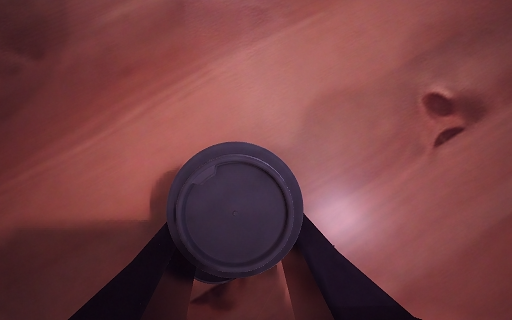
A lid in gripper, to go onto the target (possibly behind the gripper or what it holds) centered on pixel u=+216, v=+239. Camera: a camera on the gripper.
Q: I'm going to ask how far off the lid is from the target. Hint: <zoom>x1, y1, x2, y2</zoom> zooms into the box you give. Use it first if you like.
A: <zoom>140, 90, 370, 320</zoom>
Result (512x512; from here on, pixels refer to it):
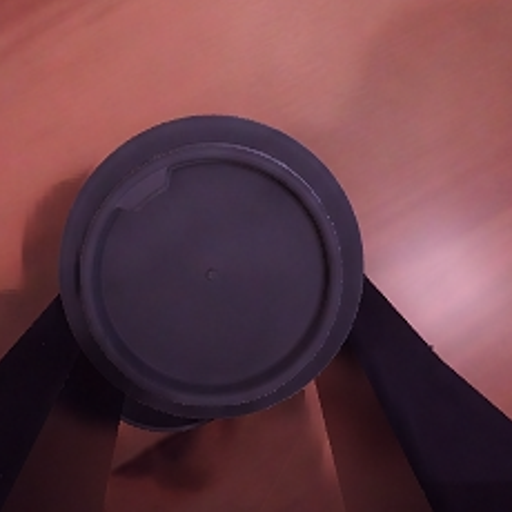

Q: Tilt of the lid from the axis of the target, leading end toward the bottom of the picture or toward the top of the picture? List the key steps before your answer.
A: Leading end at [213, 264]
10 mm back along its center line: [211, 282]
If it were straight, that would be at [211, 264]
The difference has a component of 17.6 px toward the bottom of the picture
At about 9.38 px/mm, that's 17.6 / 9.38 = 1.9 mm
Its tail end leans asin(1.9 / 10) = 11° that way, so its leading end points toward the top of the picture
Answer: up

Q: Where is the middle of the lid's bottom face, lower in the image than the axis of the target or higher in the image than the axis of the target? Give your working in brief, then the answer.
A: Leading end at [213, 264], target at [169, 332]
Gap along the axis ≈ 29.0 mm
Pushed straight on, it lands at [216, 263]
Its miss has a component of 68.6 px toward the top of the picture
Scale that way ≈ 6.31 px/mm
Offset = 68.6 / 6.31 = 10.9 mm
Answer: higher

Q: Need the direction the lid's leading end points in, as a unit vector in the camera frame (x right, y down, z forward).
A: [-0.05, -0.04, 1.00]
